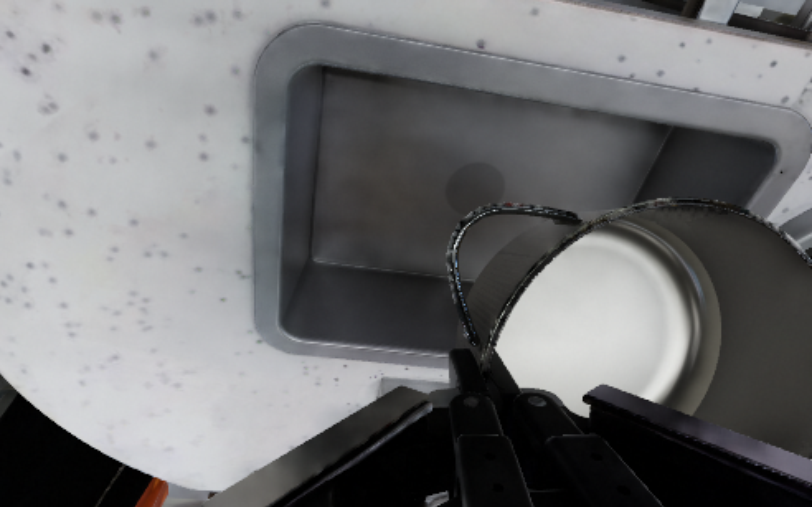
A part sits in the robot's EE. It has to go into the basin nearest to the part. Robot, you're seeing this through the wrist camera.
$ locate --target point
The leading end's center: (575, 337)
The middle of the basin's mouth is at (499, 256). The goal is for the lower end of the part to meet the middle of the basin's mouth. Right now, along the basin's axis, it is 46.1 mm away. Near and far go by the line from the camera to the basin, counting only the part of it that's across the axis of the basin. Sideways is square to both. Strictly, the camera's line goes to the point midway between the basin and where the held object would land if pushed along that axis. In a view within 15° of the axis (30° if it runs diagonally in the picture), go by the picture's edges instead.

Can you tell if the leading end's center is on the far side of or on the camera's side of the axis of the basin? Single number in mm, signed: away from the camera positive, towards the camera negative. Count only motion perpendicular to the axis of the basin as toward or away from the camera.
+25
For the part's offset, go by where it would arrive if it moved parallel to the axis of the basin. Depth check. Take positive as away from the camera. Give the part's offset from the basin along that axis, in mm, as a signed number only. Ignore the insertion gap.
+25
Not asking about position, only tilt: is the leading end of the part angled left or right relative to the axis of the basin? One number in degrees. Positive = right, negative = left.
-17
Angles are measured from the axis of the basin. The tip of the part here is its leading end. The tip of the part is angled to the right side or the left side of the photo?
It is angled to the left side.
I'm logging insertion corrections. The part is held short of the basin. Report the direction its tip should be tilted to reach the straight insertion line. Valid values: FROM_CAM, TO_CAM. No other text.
TO_CAM
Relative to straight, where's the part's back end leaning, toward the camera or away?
It's leaning toward the camera.
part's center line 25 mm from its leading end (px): (605, 355)
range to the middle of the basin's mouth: 25.0 cm
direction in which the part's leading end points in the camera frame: [-0.10, -0.14, 0.99]
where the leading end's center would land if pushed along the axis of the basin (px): (546, 276)
